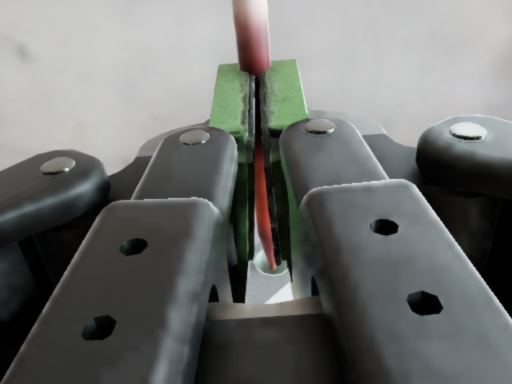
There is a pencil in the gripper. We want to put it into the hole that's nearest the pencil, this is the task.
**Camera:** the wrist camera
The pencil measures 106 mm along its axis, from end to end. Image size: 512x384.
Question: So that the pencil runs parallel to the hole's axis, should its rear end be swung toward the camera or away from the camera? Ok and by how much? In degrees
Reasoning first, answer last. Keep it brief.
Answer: If it were straight, the pencil would be seen about 42° from end-on
It's seen about 39° from end-on
Its rear end leans 42 - 39 = 3° toward the camera, so its leading end points away from the camera
Answer: 3° away
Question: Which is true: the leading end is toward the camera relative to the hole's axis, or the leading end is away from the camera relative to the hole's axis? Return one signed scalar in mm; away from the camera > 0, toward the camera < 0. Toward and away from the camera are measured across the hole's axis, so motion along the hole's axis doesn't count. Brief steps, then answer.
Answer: Leading end at (272, 269), hole at (271, 261)
Gap along the axis ≈ 1.2 mm
Pushed straight in, it lands at (272, 271)
Its miss has a component of 9.9 px toward the camera
Scale that way ≈ 2.28 px/mm
Offset = 9.9 / 2.28 = 4.3 mm
Answer: -4.3
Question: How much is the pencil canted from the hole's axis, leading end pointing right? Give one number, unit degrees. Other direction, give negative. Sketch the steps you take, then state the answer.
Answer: Leading end at (272, 269)
50 mm back along its center line: (261, 142)
If it were straight, that would be at (290, 136)
The difference has a component of 28.1 px left
At about 3.97 px/mm, that's 28.1 / 3.97 = 7.1 mm
Its rear end leans asin(7.1 / 50) = 8° that way, so its leading end points right
Answer: 8
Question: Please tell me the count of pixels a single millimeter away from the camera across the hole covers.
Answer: 2.2
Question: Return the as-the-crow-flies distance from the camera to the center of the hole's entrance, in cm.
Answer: 15.4 cm
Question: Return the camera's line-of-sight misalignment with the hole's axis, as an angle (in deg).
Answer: 43
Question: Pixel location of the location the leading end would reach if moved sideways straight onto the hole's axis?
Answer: (272, 259)
